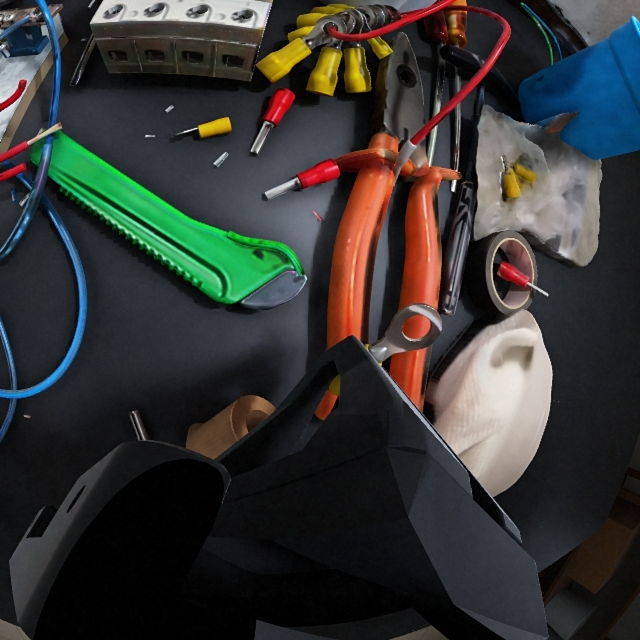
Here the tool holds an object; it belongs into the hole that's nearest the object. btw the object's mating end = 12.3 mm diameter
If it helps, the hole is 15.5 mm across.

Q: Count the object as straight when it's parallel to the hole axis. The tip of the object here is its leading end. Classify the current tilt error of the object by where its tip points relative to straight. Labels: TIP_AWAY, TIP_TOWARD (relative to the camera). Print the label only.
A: TIP_TOWARD

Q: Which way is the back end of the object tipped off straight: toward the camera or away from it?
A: The back end is tipped away from the camera.

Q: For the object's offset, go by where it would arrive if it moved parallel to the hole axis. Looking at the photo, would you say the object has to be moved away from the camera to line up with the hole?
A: No

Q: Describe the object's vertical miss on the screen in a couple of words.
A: Too far up

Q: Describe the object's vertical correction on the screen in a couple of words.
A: Move it down
